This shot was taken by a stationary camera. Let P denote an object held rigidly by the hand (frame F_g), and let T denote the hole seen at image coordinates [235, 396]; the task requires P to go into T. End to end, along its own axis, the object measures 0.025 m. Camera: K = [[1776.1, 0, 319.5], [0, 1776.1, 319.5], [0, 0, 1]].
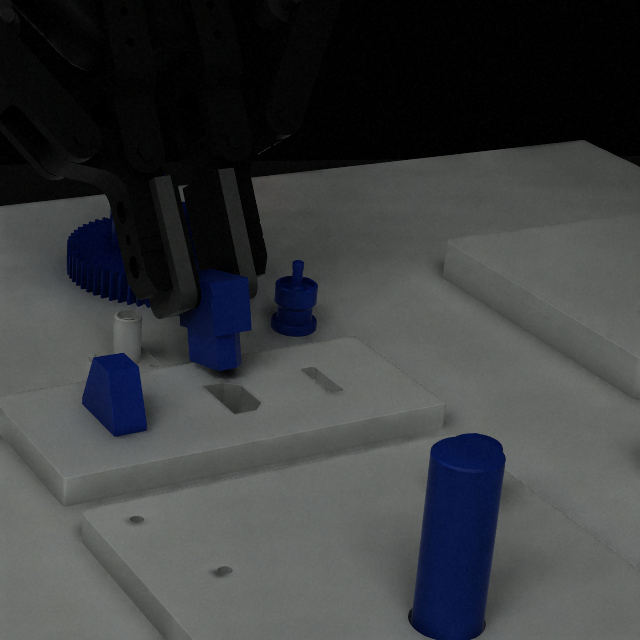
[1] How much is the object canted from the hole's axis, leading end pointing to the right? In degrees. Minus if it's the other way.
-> 7
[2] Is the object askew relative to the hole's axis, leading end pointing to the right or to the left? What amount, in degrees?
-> right, 7°
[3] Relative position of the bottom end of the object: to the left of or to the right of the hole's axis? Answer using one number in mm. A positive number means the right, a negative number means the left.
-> -5
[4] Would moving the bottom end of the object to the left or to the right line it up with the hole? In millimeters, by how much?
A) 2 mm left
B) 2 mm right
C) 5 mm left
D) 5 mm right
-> D
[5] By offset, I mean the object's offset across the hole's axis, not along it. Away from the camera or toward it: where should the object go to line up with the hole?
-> Toward it
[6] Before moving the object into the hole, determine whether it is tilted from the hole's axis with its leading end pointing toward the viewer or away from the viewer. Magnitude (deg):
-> toward, 12°
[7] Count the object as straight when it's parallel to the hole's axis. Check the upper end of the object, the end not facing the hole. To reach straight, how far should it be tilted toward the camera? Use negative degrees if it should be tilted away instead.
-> 12°
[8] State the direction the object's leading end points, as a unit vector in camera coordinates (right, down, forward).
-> [0.06, 0.98, 0.20]
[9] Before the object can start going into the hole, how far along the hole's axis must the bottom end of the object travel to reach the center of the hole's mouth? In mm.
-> 3 mm
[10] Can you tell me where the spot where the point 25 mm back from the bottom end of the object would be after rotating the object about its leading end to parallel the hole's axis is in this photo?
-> (222,282)
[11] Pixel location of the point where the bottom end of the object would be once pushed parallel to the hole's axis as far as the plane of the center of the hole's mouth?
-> (217,371)
